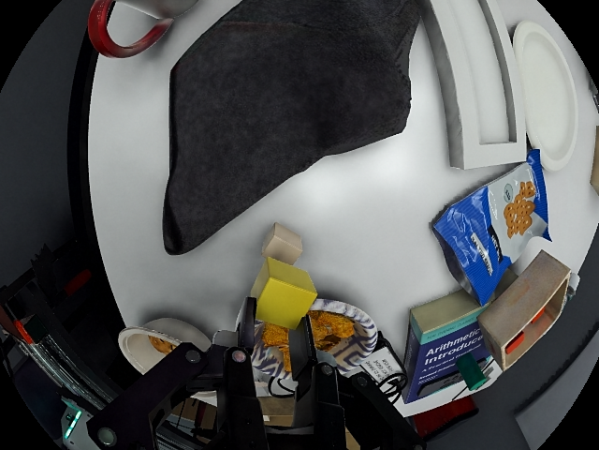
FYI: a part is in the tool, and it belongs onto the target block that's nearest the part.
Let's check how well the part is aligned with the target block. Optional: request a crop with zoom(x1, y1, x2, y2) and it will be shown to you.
zoom(220, 190, 330, 300)
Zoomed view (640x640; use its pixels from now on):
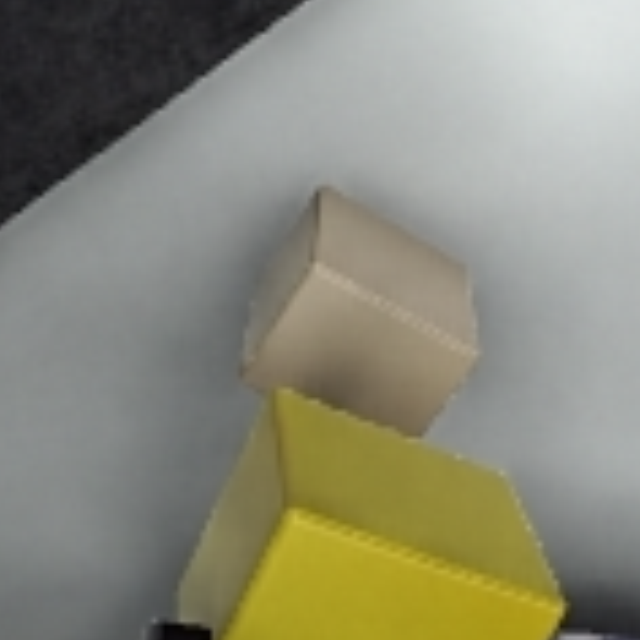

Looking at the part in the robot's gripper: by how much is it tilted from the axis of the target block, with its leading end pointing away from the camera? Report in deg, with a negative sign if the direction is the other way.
7

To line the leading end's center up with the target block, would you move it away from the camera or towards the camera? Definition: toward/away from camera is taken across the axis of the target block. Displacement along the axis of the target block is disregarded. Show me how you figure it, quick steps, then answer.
Leading end at [341, 534], target block at [357, 370]
Gap along the axis ≈ 34.6 mm
Pushed straight on, it lands at [355, 384]
Its miss has a component of 14.1 px away from the camera
Scale that way ≈ 6.31 px/mm
Offset = 14.1 / 6.31 = 2.2 mm
Final answer: Towards

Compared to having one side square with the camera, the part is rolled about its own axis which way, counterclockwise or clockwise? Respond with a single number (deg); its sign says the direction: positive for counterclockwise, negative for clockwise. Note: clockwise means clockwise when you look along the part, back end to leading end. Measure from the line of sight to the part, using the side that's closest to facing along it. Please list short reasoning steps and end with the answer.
Across its leading end, its midline runs from [221, 489] to [455, 574]
Square to the camera, that would run from [214, 548] to [467, 518]
So it's rolled about 30° clockwise
Final answer: -30

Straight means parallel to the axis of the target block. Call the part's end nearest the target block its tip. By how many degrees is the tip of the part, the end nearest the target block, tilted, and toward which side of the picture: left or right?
6° to the left

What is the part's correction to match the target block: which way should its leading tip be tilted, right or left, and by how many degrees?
Right, 6 degrees

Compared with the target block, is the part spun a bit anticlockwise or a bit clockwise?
anticlockwise

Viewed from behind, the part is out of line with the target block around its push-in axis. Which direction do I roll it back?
Clockwise
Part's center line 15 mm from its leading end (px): [350, 604]
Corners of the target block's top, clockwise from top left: [311, 260], [483, 357], [400, 471], [234, 382]
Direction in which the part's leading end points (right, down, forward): [-0.14, -0.26, 0.95]
